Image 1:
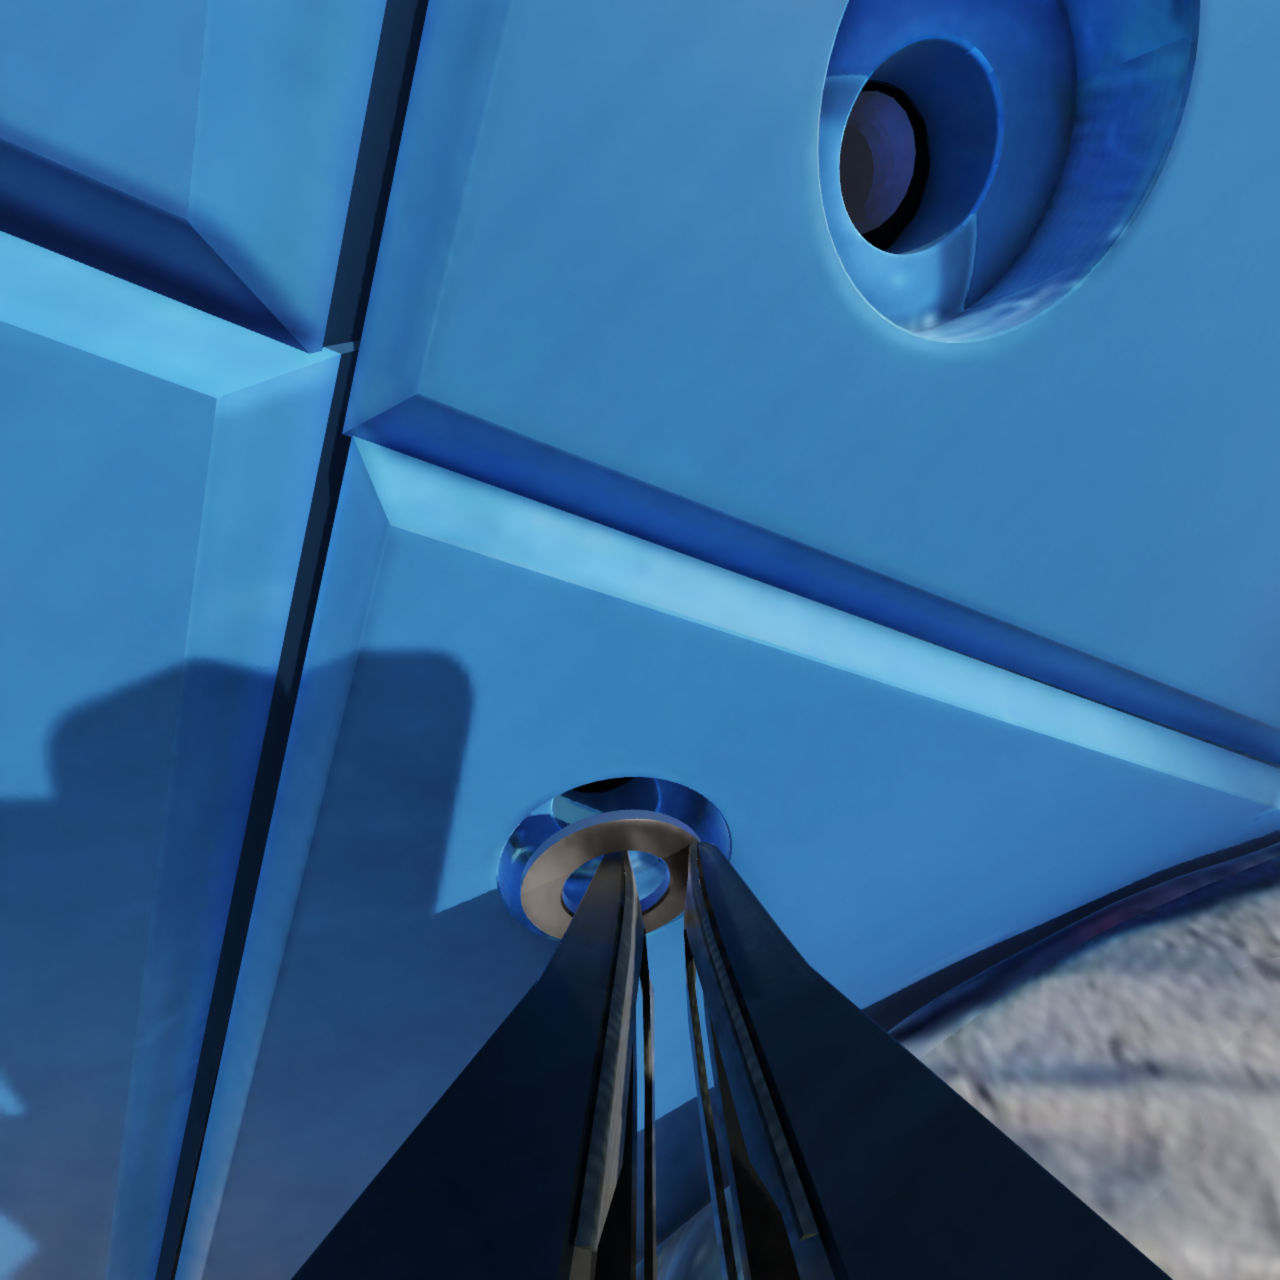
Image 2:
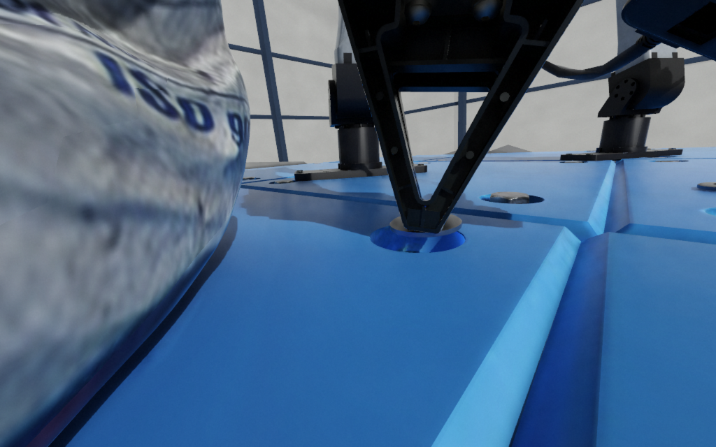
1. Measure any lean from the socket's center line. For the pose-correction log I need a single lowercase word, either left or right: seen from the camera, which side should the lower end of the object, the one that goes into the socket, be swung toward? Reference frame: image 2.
left

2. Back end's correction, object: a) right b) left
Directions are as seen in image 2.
a

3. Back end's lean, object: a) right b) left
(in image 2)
b

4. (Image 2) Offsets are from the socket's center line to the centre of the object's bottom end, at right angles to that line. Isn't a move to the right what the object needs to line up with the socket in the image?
No

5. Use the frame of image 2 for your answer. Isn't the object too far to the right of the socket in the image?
Yes

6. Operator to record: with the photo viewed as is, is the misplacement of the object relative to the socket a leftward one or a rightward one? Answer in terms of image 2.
Rightward
